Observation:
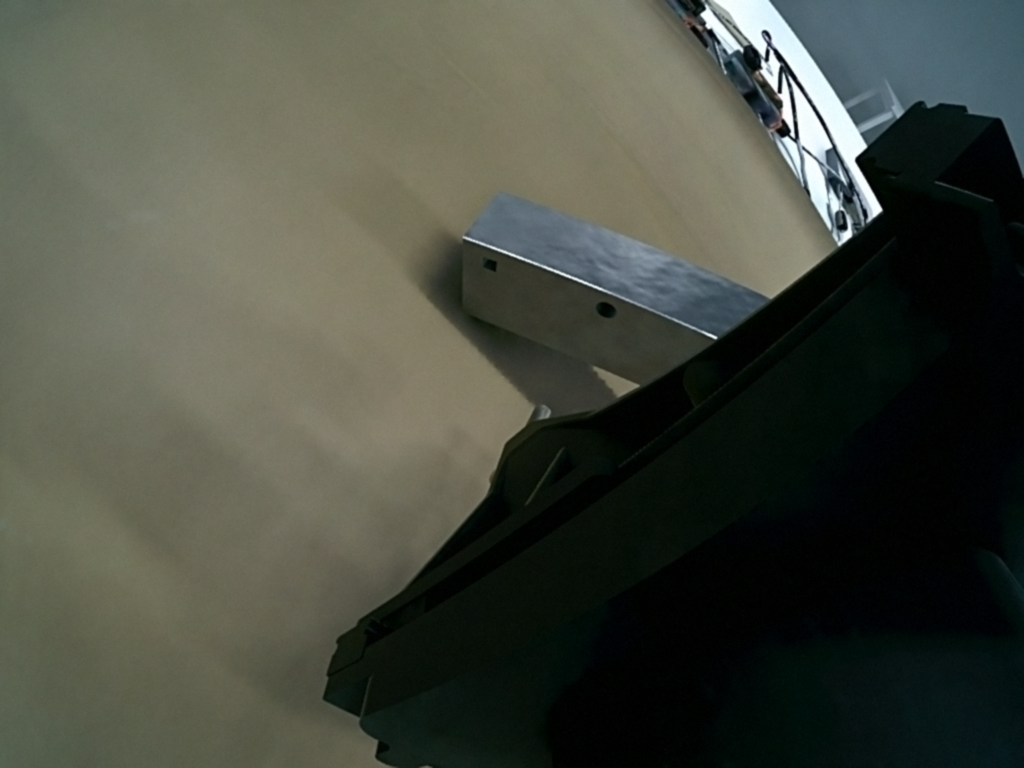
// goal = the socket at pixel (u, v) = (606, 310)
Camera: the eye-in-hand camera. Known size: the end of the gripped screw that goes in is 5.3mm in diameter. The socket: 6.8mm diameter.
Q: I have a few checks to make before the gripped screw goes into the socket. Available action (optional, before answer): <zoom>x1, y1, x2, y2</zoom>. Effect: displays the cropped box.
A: <zoom>490, 270, 680, 460</zoom>
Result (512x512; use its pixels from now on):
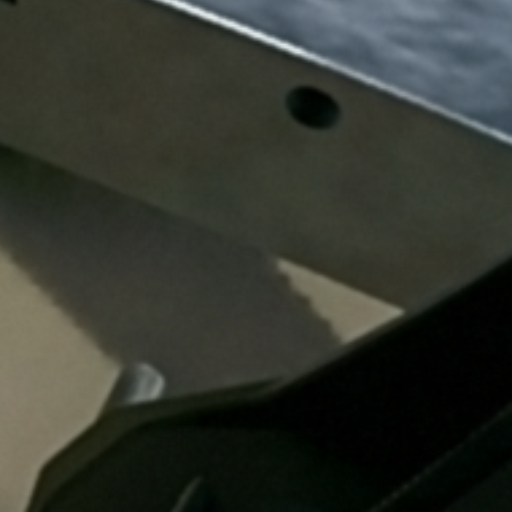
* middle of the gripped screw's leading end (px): (145, 374)
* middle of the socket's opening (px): (312, 108)
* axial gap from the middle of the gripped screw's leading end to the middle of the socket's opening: 31.8 mm
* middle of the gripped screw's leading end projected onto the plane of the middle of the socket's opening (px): (243, 170)
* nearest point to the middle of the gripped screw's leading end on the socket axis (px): (215, 323)

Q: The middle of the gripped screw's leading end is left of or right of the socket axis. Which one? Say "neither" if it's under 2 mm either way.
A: left

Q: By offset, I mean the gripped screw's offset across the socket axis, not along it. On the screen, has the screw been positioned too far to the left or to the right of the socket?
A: It has been positioned too far to the left.

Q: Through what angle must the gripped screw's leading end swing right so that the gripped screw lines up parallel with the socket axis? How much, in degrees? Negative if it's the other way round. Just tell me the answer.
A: -1

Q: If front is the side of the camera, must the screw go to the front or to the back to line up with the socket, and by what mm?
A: To the front, 16.0 mm.

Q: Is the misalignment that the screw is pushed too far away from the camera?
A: Yes
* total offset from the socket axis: 16.6 mm
